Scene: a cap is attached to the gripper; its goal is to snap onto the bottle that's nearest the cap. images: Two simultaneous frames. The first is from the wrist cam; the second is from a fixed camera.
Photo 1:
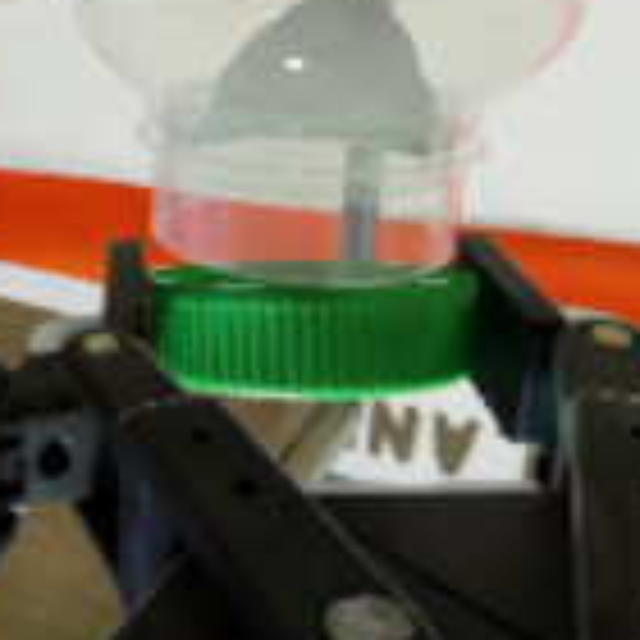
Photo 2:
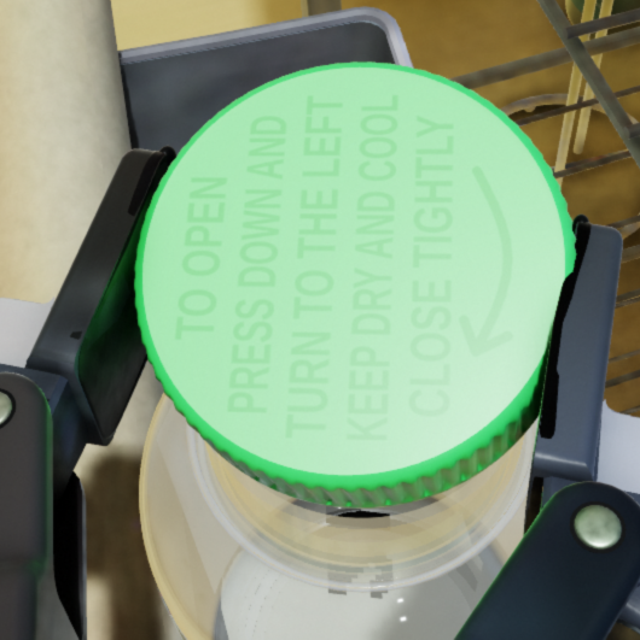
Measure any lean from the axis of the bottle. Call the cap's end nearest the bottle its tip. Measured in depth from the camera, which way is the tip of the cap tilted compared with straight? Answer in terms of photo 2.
Away from the camera
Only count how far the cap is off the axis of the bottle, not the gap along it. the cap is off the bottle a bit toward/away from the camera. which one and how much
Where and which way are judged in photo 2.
away, 6 mm
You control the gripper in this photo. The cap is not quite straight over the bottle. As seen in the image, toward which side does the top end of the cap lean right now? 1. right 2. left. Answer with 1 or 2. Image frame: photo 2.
2
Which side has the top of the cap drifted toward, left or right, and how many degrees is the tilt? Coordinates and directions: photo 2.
Left, 5°
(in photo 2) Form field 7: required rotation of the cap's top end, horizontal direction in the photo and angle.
Right, 5°
